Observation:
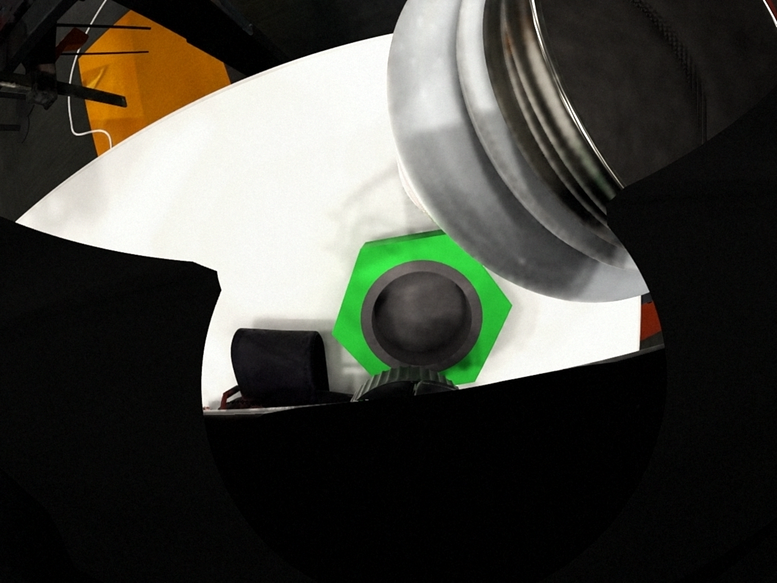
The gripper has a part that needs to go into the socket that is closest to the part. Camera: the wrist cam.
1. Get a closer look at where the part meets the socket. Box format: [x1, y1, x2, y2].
[250, 230, 580, 560]
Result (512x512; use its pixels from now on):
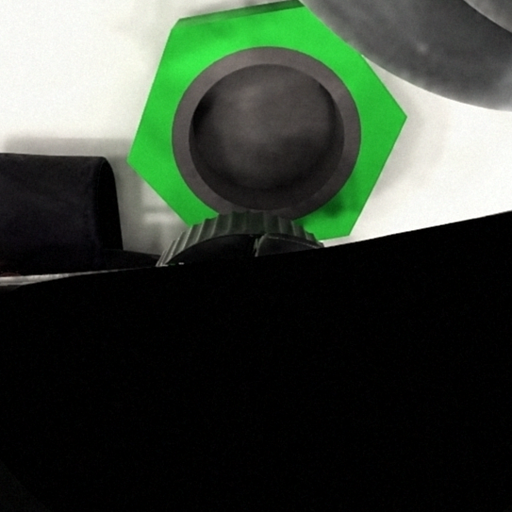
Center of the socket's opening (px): [267, 140]
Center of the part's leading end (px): [246, 299]
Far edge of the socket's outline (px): [270, 210]
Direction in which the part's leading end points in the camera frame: [0.06, -0.12, 0.99]
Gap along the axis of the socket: 71.6 mm
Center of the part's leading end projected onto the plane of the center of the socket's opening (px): [245, 207]
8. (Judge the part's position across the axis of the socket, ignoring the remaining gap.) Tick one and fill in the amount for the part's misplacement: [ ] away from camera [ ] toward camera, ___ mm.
Away from camera, 32.9 mm
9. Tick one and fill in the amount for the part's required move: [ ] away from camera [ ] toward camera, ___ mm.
Toward camera, 32.9 mm
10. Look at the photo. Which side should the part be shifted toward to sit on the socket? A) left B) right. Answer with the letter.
B
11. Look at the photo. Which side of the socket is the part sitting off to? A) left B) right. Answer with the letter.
A
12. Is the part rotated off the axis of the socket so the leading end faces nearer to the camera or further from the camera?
Further
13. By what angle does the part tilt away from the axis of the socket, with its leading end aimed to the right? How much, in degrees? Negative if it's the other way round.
0
